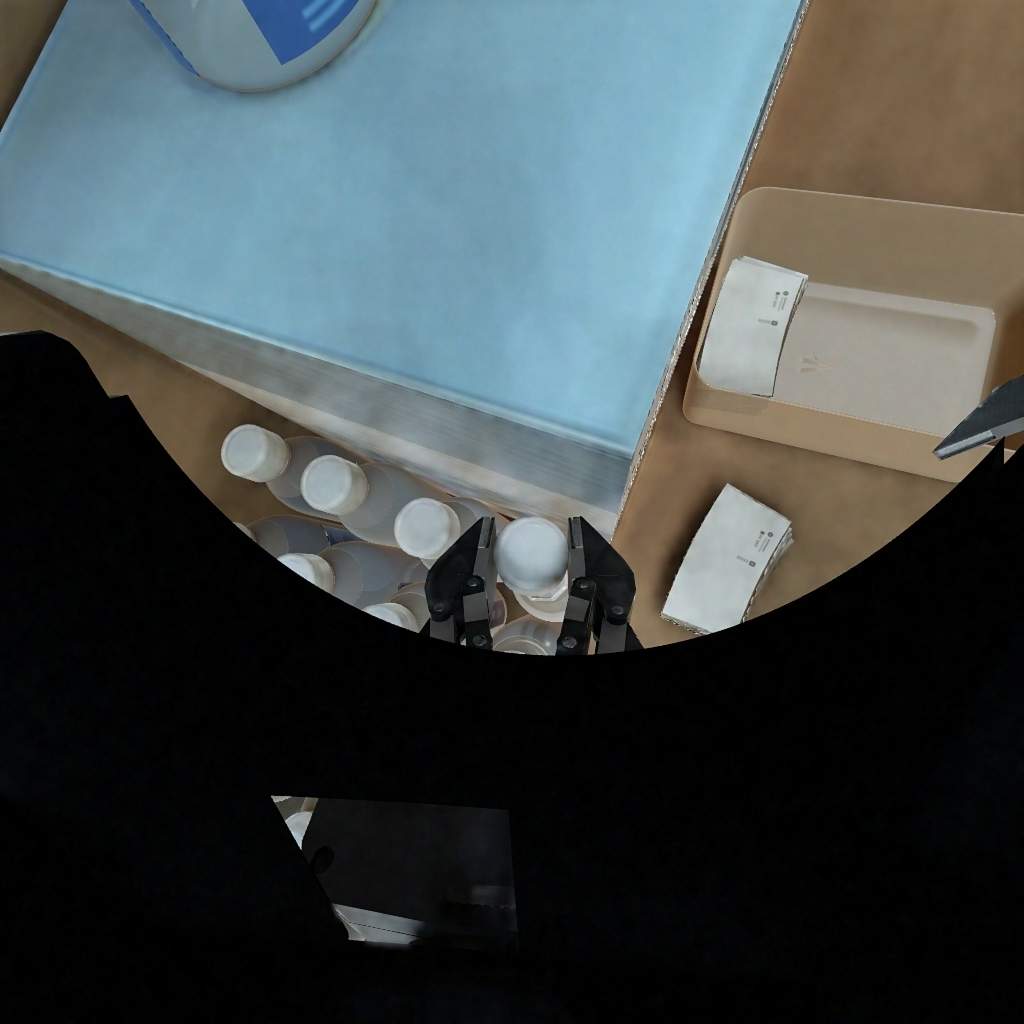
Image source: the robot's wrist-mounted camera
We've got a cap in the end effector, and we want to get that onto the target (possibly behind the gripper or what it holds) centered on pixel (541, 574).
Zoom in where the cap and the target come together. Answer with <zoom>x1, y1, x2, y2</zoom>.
<zoom>480, 490, 610, 620</zoom>
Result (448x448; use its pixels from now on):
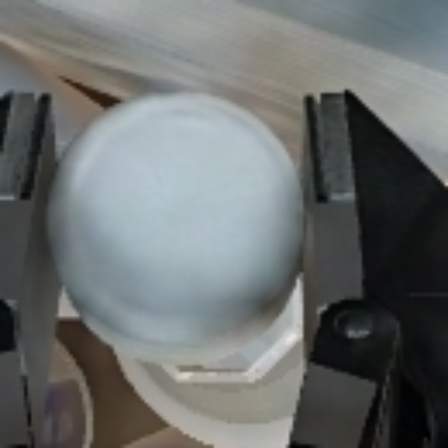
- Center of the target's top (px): (212, 291)
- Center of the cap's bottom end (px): (178, 241)
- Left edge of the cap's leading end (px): (55, 239)
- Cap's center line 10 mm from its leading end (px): (176, 224)
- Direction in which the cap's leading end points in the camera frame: [0.07, 0.31, 0.95]

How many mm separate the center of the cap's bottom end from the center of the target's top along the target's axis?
Can't tell exactly from nearly end-on: roughly 7 to 30 mm. A look from the side would help.
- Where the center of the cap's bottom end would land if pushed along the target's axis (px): (199, 248)
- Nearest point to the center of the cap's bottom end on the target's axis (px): (193, 289)

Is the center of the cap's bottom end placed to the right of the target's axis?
No

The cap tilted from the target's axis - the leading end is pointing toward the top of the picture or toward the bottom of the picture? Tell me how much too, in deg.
9° down

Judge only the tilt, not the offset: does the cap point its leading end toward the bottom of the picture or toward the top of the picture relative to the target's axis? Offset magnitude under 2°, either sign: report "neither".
Down

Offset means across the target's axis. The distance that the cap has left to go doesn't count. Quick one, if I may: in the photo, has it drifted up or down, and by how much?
Up, 6.1 mm
